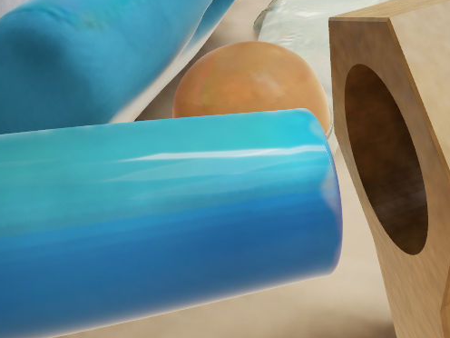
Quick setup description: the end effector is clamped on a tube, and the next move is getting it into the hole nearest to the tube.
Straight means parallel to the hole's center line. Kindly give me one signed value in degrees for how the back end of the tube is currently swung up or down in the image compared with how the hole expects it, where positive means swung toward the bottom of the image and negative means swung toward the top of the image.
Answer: -9°
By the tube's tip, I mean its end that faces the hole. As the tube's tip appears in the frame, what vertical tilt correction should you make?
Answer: Tip tilted up
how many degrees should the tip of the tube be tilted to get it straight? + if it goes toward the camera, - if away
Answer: +5°
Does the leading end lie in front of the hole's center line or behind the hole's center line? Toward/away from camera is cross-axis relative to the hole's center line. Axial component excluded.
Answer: Behind
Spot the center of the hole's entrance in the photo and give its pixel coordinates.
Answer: (381, 161)
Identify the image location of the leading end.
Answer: (316, 192)
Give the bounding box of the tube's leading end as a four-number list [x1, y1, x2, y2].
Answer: [293, 107, 345, 275]
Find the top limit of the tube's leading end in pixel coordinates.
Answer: (302, 109)
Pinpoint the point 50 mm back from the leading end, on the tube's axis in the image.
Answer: (114, 223)
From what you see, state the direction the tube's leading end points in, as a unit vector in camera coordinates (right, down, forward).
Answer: [0.96, -0.15, 0.24]
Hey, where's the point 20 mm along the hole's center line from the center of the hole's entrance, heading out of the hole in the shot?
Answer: (306, 185)
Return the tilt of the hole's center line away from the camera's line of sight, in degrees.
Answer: 73 degrees
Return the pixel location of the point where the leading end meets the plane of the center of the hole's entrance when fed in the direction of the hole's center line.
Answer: (376, 172)
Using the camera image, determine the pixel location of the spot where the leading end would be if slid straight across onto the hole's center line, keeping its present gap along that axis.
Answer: (318, 181)
